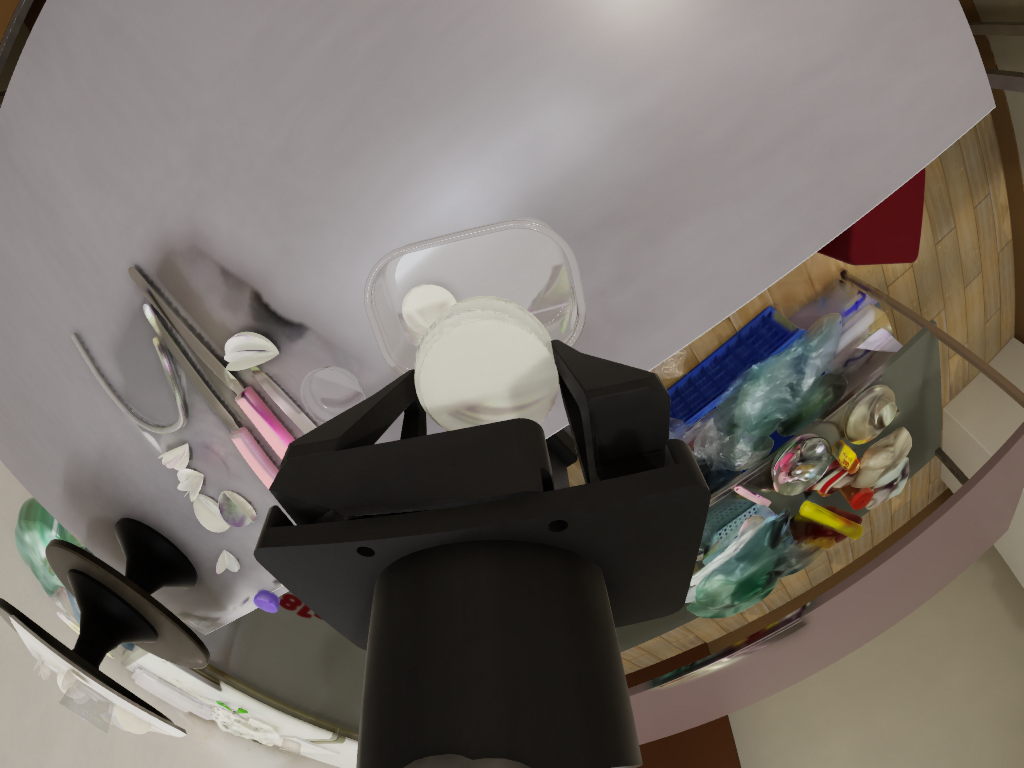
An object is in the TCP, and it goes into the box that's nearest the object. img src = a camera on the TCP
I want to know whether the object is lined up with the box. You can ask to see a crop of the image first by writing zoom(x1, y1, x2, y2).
zoom(310, 70, 710, 470)
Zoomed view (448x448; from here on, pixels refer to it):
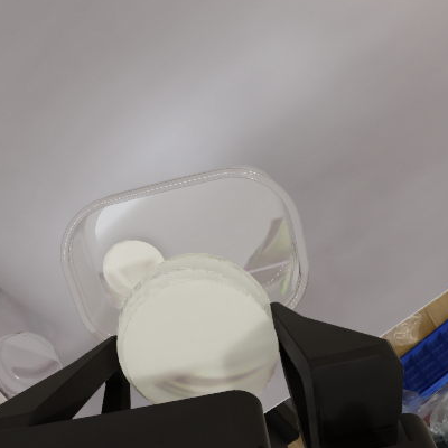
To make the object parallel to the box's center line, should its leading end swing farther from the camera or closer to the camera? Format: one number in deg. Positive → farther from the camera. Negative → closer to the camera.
-4
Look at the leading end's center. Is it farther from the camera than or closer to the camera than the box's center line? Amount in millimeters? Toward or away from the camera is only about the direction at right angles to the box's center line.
Closer, 18.0 mm
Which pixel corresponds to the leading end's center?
[198, 316]
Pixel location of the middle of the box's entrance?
[183, 268]
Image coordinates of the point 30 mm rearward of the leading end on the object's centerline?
[195, 351]
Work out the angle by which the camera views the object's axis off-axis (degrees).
23°
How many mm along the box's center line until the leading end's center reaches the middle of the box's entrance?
91.9 mm
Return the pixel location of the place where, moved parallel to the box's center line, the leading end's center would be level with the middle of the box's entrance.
[204, 241]
